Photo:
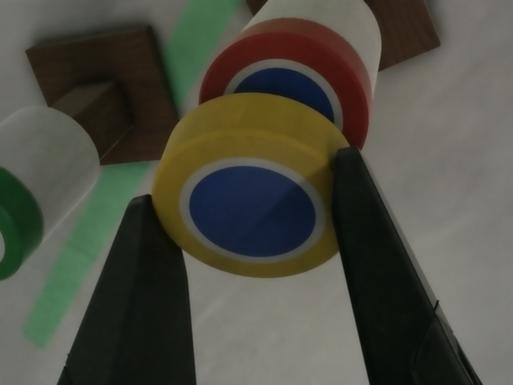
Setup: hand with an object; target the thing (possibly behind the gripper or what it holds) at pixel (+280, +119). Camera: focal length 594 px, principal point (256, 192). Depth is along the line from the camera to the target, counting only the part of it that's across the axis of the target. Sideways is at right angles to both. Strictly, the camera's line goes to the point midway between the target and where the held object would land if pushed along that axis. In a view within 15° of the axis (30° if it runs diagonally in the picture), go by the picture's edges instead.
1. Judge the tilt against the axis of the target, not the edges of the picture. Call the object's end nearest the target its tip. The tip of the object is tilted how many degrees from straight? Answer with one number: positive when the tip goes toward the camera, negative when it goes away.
+8°
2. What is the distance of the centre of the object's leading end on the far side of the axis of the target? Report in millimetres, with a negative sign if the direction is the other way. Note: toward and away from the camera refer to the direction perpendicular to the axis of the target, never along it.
4
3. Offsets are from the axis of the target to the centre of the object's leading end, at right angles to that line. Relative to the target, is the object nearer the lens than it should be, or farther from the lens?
Farther
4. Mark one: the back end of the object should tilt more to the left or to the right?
left
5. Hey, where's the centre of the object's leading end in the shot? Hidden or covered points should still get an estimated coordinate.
(260, 171)
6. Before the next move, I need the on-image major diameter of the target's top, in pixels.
175 px
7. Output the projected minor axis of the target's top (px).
156 px
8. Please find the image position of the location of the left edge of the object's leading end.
(168, 139)
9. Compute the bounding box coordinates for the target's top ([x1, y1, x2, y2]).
[198, 34, 367, 193]
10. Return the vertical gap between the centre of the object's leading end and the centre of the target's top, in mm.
18 mm
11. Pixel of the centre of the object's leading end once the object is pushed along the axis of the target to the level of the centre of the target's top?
(277, 135)
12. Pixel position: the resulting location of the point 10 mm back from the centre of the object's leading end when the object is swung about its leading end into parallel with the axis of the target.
(248, 196)
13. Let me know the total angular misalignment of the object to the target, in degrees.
12 deg
